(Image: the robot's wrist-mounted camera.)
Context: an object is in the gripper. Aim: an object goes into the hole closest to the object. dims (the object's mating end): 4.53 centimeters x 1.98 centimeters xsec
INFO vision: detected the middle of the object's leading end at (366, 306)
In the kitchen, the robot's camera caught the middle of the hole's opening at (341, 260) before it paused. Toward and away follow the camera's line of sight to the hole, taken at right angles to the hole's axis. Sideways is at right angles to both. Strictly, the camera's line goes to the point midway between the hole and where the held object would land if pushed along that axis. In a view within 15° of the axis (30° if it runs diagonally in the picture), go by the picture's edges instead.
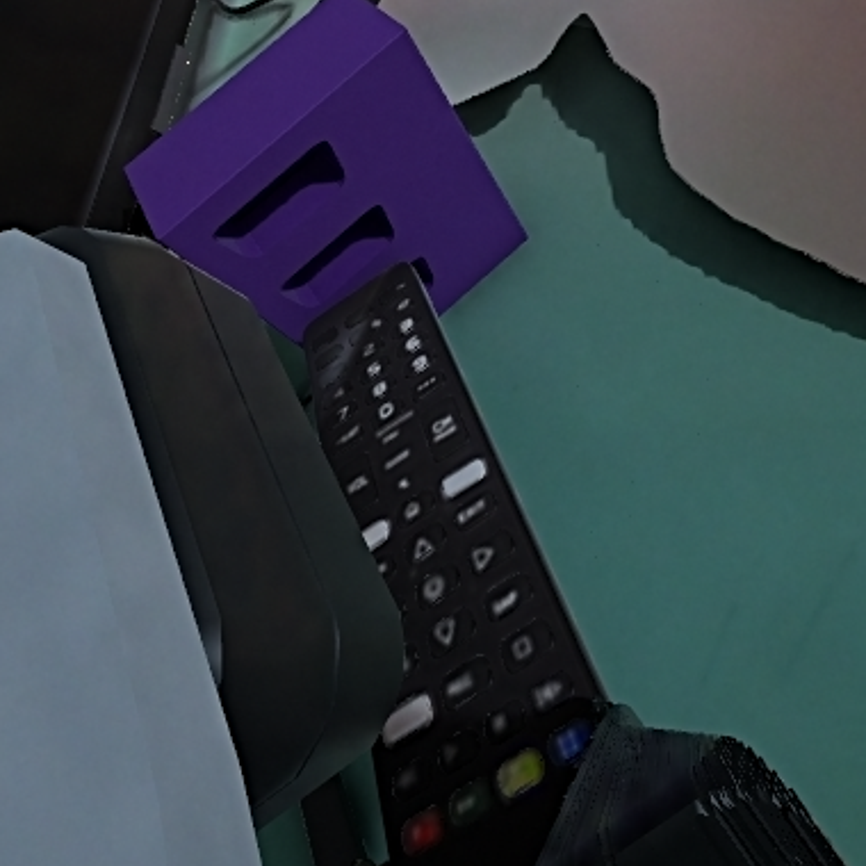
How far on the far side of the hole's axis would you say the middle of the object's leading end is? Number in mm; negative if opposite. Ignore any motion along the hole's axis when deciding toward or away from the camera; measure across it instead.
+10

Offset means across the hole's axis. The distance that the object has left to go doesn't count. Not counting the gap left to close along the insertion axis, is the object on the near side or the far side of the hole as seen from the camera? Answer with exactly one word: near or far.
far

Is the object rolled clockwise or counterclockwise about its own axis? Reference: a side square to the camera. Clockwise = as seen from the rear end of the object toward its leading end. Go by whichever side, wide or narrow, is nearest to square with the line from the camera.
Counterclockwise

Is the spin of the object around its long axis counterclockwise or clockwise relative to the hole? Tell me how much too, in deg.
0°

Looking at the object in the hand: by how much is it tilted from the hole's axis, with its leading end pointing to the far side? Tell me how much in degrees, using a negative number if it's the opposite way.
+15

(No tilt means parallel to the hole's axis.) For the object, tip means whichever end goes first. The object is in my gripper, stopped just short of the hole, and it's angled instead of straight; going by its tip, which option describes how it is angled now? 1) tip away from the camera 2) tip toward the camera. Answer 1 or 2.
1

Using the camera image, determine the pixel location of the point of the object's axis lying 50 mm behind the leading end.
(397, 407)

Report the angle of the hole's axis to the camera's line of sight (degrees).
47°

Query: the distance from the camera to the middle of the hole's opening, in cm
25.3 cm

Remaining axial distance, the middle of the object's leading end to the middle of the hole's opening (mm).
15 mm

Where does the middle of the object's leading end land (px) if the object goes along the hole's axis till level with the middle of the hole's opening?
(347, 280)

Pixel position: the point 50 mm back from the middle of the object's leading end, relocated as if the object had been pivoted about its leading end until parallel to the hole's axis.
(442, 410)

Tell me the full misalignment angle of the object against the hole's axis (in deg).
19°
